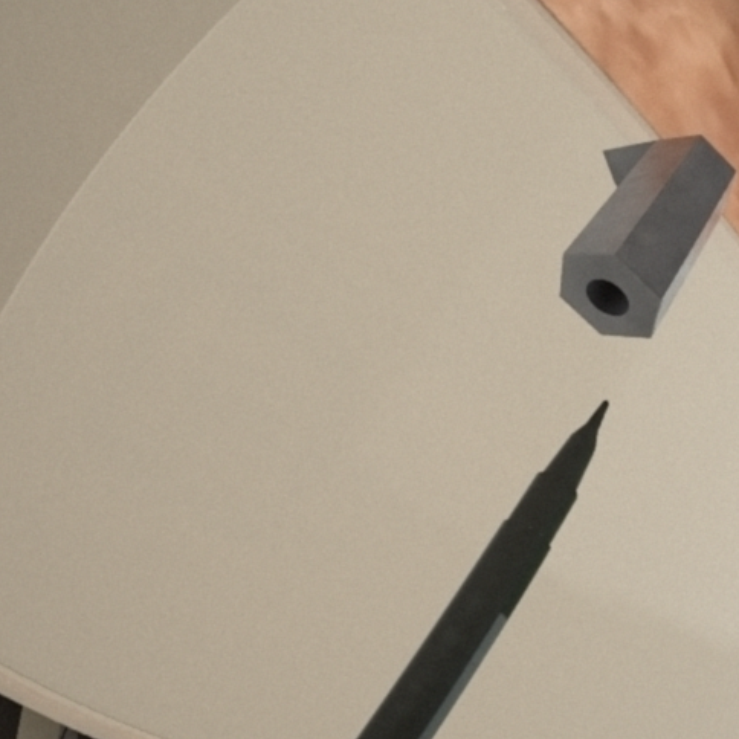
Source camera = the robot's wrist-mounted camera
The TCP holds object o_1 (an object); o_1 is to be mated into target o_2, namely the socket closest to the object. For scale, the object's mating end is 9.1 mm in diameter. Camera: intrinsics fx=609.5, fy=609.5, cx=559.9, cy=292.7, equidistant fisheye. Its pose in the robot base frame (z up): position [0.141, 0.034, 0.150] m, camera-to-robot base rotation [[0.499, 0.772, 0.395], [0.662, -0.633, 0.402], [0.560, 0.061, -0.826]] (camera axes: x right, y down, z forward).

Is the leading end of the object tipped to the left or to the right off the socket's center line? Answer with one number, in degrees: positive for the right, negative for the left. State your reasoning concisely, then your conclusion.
Leading end at (607, 399)
50 mm back along its center line: (481, 606)
If it were straight, that would be at (475, 604)
The difference has a component of 5.0 px to the right
At about 5.79 px/mm, that's 5.0 / 5.79 = 0.9 mm
Its rear end leans asin(0.9 / 50) = 1° that way, so its leading end points to the left
Final answer: -1

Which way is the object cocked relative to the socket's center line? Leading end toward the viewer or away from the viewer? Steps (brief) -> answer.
Leading end at (607, 399)
50 mm back along its center line: (481, 606)
If it were straight, that would be at (475, 604)
The difference has a component of 1.8 px toward the viewer
At about 0.85 px/mm, that's 1.8 / 0.85 = 2.1 mm
Its rear end leans asin(2.1 / 50) = 2° that way, so its leading end points away from the viewer
Final answer: Away

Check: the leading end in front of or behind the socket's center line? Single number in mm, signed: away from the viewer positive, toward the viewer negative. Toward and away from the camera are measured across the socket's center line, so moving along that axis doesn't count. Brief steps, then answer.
Leading end at (607, 399), socket at (607, 297)
Gap along the axis ≈ 15.1 mm
Pushed straight in, it lands at (638, 349)
Its miss has a component of 26.5 px away from the viewer
Scale that way ≈ 2.81 px/mm
Offset = 26.5 / 2.81 = 9.4 mm
Final answer: 9.4

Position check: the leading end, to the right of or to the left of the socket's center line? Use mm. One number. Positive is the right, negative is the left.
11.7

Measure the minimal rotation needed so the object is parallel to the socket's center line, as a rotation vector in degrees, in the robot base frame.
[3, 0, 1]

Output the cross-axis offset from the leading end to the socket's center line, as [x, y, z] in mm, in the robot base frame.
[-15.0, -0.1, 0.2]
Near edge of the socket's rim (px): (614, 284)
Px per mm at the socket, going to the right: 4.7
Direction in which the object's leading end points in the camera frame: [0.47, -0.62, 0.63]
